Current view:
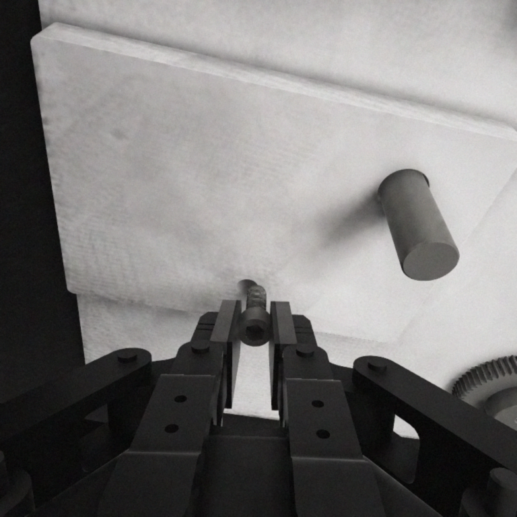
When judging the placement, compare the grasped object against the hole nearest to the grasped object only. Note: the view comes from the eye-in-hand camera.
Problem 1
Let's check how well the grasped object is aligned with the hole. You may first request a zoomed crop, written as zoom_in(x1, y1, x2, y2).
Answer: zoom_in(200, 260, 300, 360)
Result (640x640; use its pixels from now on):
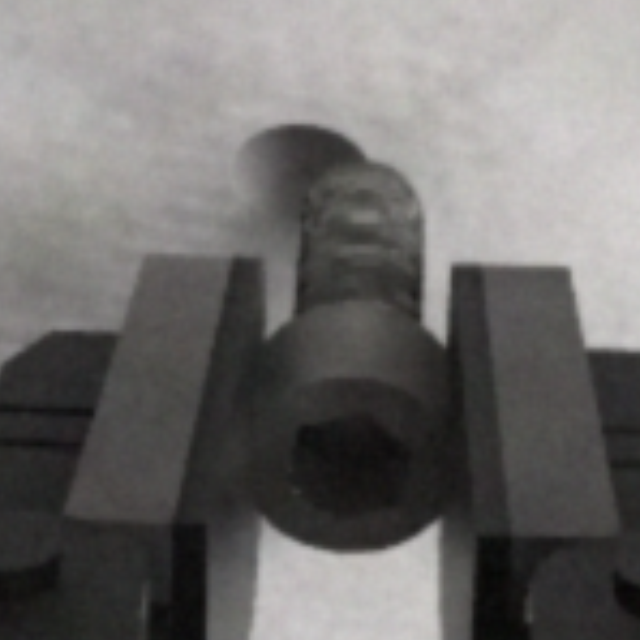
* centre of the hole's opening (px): x=300, y=175
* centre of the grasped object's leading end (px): x=363, y=213
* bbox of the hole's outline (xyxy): [232, 126, 369, 222]
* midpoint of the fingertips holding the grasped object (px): x=350, y=465
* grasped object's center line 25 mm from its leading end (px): x=351, y=438
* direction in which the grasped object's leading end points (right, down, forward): [0.03, -0.44, 0.90]
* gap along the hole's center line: 2.8 mm
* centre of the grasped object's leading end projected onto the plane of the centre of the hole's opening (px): x=365, y=181
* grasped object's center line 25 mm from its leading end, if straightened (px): x=346, y=527
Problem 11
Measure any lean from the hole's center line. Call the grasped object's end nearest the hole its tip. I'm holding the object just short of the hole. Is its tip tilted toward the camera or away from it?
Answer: Away from the camera.
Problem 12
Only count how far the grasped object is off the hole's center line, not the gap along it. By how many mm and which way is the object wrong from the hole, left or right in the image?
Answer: 4.3 mm right
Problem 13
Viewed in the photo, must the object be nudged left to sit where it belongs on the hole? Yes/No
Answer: Yes
